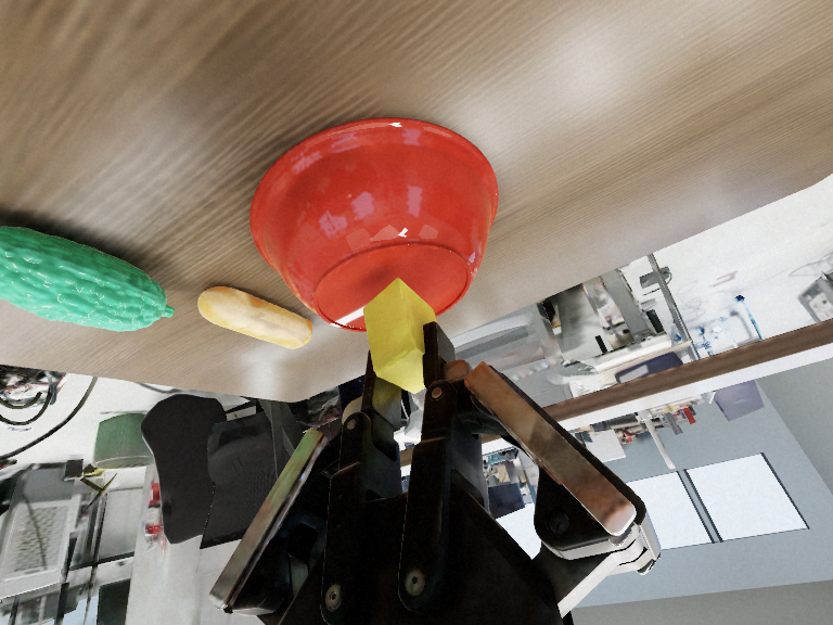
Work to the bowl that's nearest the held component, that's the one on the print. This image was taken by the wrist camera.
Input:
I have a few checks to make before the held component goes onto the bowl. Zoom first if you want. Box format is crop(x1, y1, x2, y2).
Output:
crop(220, 110, 550, 440)
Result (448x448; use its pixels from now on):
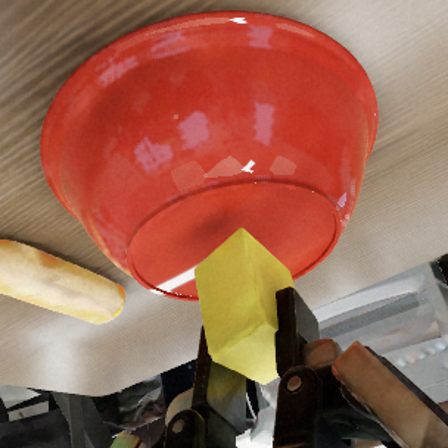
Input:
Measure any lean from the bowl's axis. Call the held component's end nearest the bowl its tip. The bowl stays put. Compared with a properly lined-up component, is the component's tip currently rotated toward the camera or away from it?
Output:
The tip is rotated 4° away from the camera.
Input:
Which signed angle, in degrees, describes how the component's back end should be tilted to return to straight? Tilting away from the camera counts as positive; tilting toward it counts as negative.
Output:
+4°
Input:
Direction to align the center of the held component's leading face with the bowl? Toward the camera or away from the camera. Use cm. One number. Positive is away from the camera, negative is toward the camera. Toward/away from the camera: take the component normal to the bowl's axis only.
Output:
2.11
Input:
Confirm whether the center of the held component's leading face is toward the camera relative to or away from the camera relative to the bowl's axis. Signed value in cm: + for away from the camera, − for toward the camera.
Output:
-2.11
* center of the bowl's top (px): (236, 249)
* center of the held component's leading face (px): (243, 269)
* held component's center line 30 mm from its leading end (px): (259, 339)
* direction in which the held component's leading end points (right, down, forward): [-0.22, -0.83, 0.51]
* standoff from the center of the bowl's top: 2.19 cm
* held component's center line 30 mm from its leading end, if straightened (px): (259, 341)
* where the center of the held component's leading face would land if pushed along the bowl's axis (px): (233, 223)
